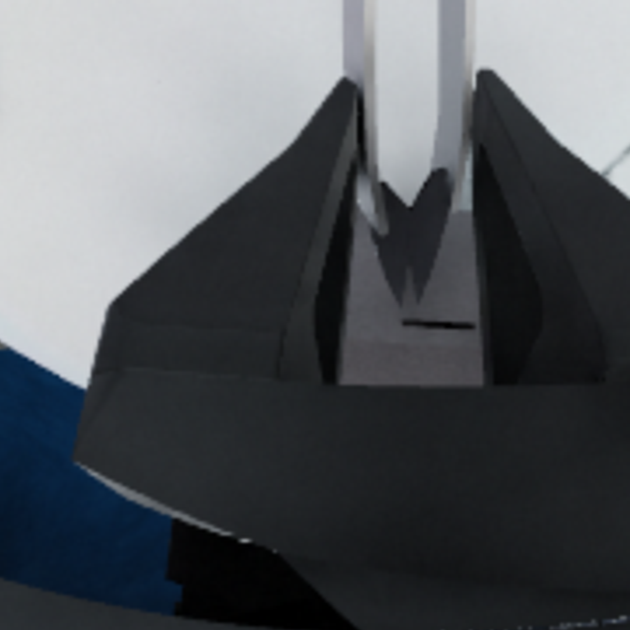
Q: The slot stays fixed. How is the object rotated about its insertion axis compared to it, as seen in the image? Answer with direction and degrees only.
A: counterclockwise 27 degrees

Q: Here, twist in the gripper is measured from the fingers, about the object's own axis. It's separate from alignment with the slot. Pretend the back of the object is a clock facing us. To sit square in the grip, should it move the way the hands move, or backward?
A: It should move the way the hands move, 21°.

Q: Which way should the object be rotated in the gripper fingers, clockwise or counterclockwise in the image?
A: Clockwise

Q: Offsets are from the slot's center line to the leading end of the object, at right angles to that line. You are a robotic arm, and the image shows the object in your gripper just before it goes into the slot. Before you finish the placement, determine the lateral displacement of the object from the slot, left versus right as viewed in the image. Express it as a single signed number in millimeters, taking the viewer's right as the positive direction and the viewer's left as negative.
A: -7 mm

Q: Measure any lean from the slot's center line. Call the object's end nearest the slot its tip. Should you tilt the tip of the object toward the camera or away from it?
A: toward

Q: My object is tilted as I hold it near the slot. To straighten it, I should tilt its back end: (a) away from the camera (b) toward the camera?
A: a

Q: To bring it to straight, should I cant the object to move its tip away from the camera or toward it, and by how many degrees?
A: Tip toward the camera, 3°
